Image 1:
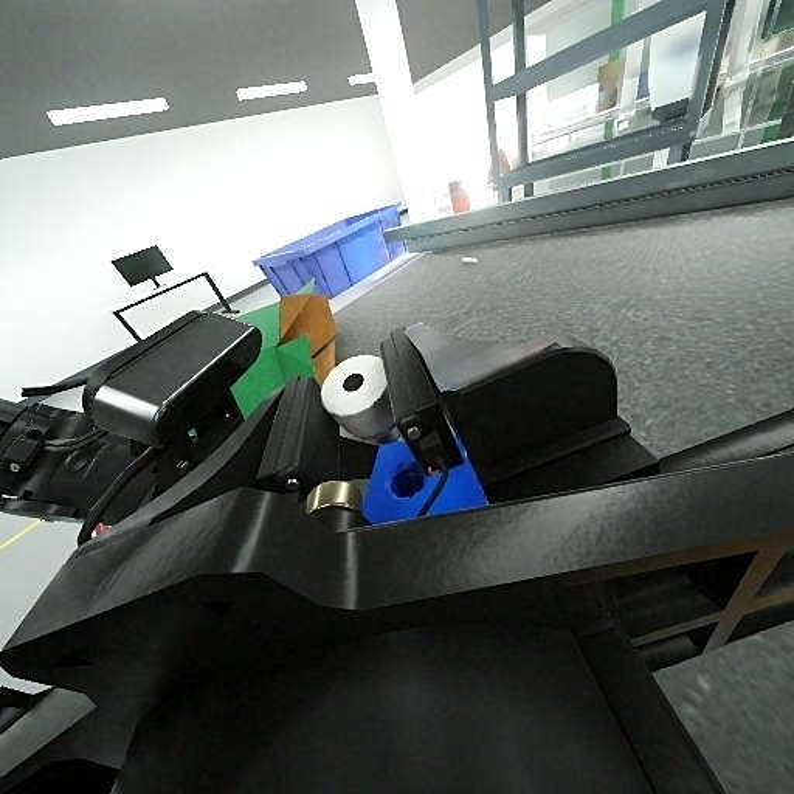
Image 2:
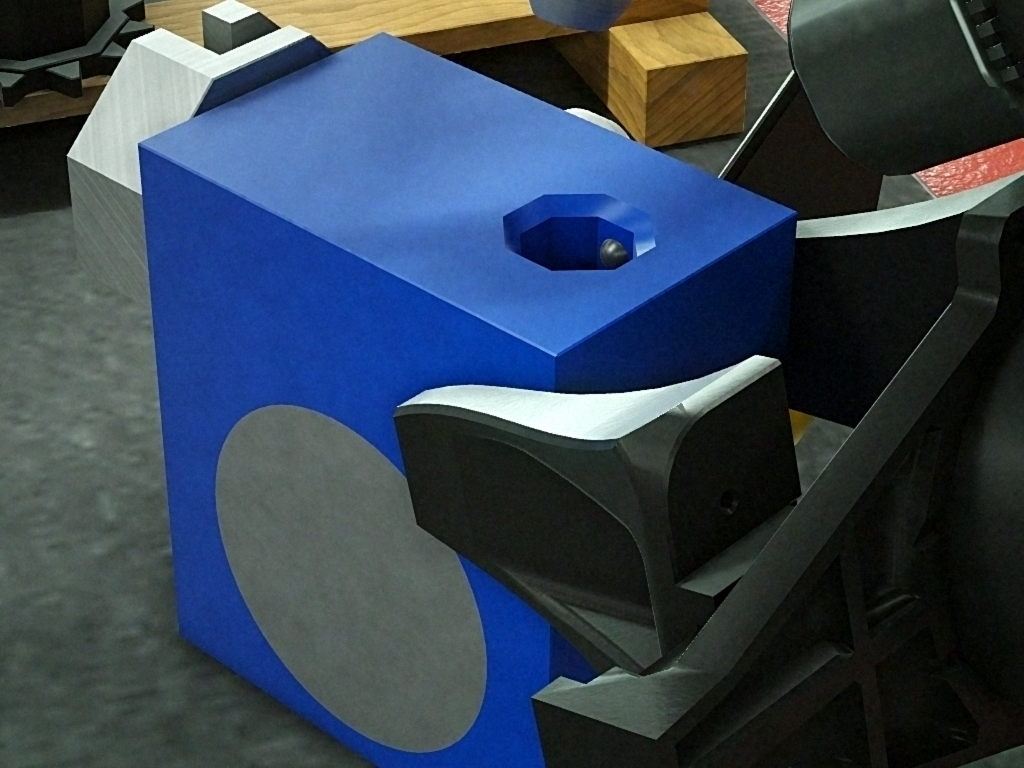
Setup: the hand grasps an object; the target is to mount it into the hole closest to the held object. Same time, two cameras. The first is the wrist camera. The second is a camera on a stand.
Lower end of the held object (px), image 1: (389, 432)
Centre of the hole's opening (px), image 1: (405, 479)
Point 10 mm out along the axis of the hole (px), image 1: (399, 466)
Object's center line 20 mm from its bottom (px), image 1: (372, 408)
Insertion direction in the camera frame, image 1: [0.30, 0.77, 0.56]
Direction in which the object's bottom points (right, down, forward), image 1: [0.32, 0.56, 0.77]
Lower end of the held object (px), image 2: (571, 20)
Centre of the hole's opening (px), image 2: (579, 231)
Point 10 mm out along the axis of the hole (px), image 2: (580, 172)
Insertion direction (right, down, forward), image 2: [0.00, 0.83, 0.56]
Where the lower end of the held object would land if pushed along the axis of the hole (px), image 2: (568, 224)
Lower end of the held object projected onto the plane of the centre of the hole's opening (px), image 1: (410, 480)
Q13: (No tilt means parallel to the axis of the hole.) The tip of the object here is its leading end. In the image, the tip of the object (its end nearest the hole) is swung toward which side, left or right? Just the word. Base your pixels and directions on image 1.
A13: right
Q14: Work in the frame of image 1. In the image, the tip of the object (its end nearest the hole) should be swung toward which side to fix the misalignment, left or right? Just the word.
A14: left
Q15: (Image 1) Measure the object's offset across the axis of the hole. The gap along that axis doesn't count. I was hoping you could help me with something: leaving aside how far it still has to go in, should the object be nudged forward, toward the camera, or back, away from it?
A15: back
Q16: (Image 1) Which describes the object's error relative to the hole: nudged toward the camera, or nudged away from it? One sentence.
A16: It's nudged toward the camera.
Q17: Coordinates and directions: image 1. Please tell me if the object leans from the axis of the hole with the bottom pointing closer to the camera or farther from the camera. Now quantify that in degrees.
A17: 16° farther
